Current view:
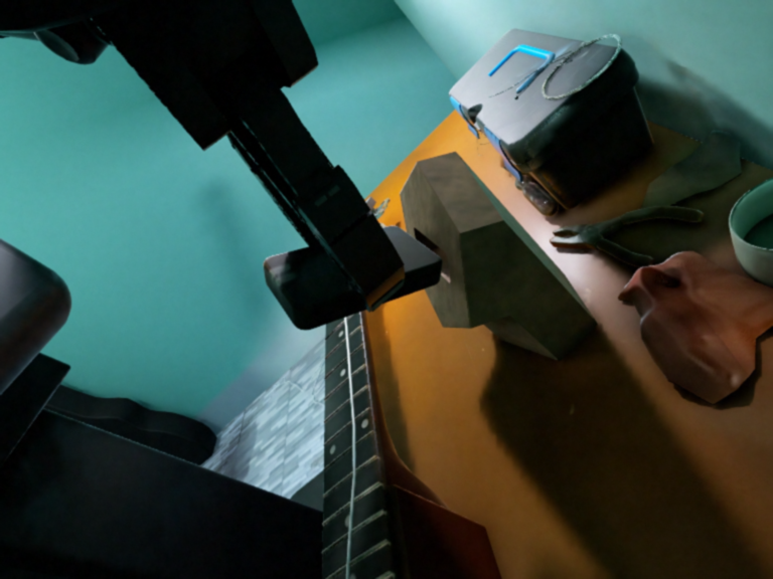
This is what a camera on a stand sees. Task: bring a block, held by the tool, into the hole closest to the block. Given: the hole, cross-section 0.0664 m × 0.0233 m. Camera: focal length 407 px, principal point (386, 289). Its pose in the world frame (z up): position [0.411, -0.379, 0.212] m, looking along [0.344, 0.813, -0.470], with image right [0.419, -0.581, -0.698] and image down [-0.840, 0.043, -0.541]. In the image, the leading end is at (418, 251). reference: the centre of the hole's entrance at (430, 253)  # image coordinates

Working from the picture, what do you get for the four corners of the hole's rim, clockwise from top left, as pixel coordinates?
(413, 226), (446, 253), (450, 284), (417, 252)

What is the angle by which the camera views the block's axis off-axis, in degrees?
57°

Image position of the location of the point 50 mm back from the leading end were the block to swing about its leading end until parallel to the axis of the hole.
(352, 271)

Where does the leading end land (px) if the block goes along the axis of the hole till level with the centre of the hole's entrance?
(432, 247)

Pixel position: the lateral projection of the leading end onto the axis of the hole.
(417, 257)

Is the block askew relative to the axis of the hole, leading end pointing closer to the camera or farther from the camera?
farther

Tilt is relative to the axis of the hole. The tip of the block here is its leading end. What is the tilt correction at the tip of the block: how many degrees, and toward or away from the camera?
18° toward the camera

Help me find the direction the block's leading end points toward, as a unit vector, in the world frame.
[0.75, -0.13, -0.65]

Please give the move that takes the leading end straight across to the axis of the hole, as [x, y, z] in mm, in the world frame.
[0.0, 7.3, -5.5]

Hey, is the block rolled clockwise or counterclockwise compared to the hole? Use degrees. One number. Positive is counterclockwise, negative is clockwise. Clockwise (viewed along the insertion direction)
-13

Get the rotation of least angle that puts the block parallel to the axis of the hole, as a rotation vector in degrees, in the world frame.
[-12, -1, -14]

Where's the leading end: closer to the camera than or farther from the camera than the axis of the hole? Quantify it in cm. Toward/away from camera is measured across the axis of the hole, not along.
Hard to tell from this view: somewhere between 1.10 cm closer and 0.10 cm farther. A closer look or another angle would help.

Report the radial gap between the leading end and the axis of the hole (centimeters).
0.91 cm

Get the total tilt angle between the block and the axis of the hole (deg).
18°
